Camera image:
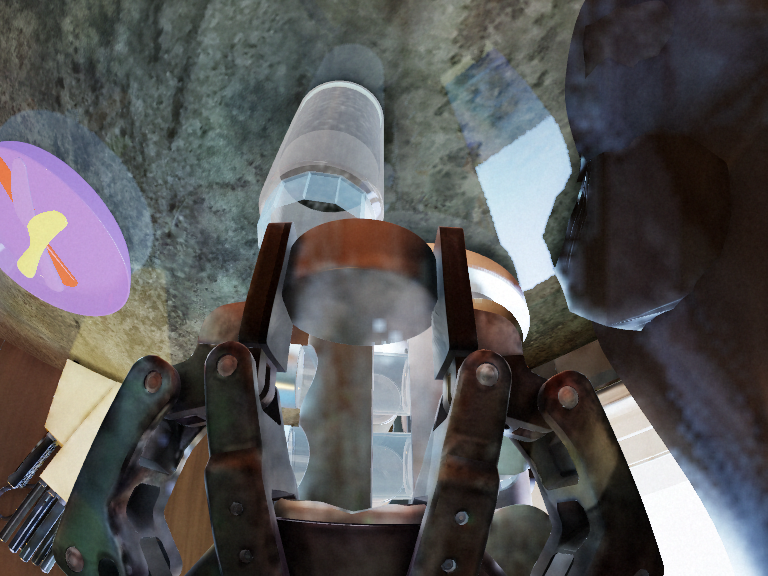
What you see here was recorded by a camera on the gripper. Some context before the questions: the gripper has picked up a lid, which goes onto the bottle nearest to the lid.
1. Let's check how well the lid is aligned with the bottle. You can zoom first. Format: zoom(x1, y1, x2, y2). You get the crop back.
zoom(200, 80, 520, 400)
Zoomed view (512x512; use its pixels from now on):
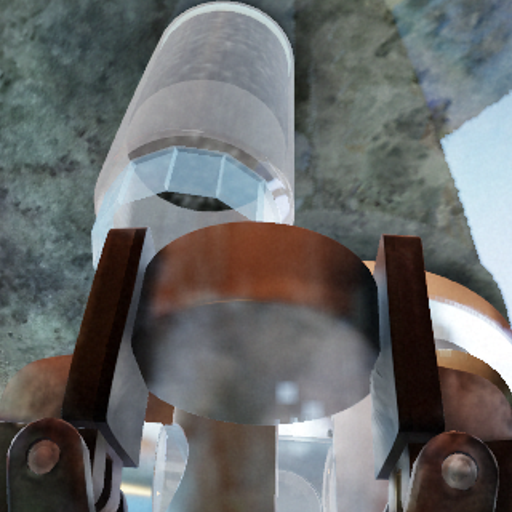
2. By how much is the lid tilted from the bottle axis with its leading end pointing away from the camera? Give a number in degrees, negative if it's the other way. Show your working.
If it were straight, the lid would be seen about 48° from end-on
It's seen about 54° from end-on
Its rear end leans 54 - 48 = 6° farther from the camera, so its leading end points closer to the camera
So: -6
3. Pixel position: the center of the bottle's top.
[183, 261]
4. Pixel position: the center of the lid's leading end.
[259, 300]
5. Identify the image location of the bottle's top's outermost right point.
[278, 272]
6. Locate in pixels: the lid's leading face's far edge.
[247, 358]
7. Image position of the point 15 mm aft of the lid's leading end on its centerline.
[255, 373]
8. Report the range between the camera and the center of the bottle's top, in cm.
11.3 cm
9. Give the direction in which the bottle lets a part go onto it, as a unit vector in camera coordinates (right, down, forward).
[0.00, -0.78, 0.63]
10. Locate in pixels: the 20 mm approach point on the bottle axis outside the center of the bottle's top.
[169, 344]
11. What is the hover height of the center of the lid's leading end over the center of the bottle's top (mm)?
9.0 mm
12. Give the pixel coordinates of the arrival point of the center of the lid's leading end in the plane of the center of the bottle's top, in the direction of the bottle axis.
[261, 265]
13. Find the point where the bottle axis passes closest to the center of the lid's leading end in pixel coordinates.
[177, 296]
